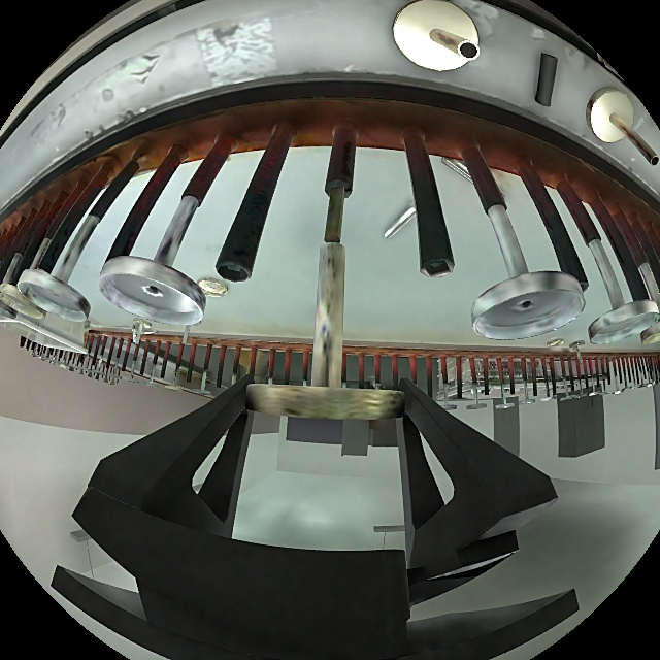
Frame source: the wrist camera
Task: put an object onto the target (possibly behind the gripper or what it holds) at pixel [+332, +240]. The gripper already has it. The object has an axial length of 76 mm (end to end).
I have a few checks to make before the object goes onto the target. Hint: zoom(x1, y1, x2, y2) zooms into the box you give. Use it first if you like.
zoom(290, 210, 400, 320)
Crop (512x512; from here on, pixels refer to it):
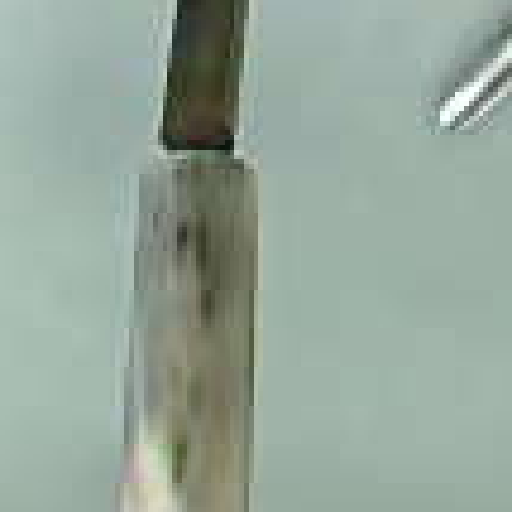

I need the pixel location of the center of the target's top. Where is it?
(197, 143)

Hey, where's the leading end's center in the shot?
(199, 181)

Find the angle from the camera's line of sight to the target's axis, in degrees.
50.3

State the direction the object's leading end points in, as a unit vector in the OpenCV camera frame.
[0.05, -0.97, 0.25]

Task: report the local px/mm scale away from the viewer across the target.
6.0

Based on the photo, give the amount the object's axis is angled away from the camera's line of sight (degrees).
57.8

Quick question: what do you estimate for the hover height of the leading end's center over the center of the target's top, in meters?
0.0037

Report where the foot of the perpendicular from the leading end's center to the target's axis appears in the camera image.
(195, 170)

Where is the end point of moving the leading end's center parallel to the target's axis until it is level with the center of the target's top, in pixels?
(201, 154)

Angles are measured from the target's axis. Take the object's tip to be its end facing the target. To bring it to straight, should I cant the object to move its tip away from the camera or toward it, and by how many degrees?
Tip away from the camera, 5.8°

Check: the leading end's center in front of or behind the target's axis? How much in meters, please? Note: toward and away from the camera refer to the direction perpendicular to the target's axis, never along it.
0.0018 m behind

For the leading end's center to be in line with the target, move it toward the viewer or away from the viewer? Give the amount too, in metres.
0.0018 m toward

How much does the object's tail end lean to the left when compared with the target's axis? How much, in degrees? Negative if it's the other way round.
-0.9
